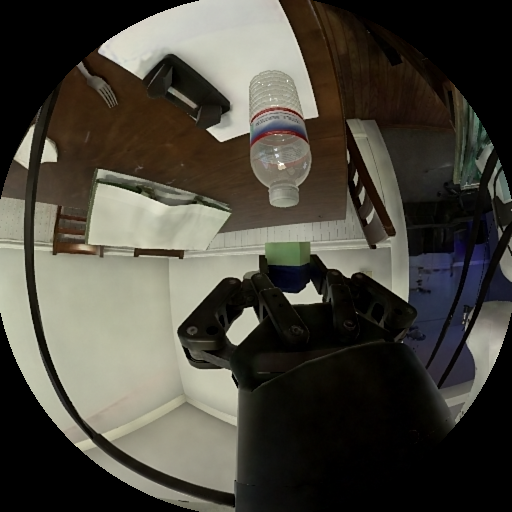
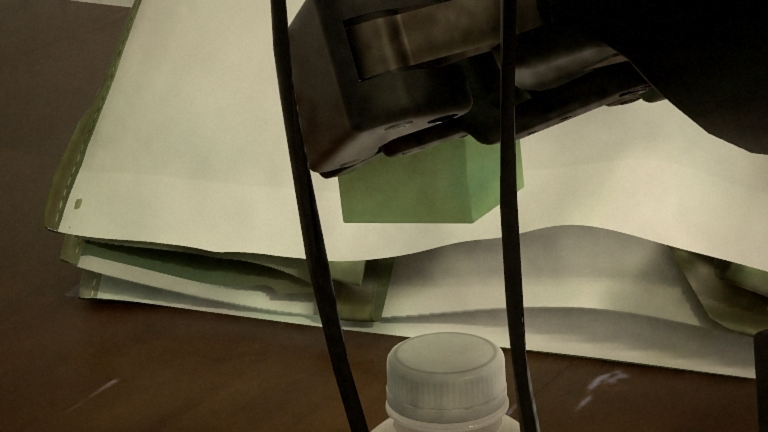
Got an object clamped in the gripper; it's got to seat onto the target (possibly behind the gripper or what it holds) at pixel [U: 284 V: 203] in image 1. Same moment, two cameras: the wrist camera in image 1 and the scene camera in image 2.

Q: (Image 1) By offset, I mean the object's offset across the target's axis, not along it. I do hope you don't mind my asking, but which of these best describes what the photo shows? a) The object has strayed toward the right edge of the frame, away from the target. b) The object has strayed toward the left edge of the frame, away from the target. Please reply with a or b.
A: a

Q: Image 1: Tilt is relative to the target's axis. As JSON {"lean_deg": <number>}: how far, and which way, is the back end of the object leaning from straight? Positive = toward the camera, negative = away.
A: {"lean_deg": -7}

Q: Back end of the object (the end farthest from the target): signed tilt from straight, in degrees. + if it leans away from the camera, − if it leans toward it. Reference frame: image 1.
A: 7°
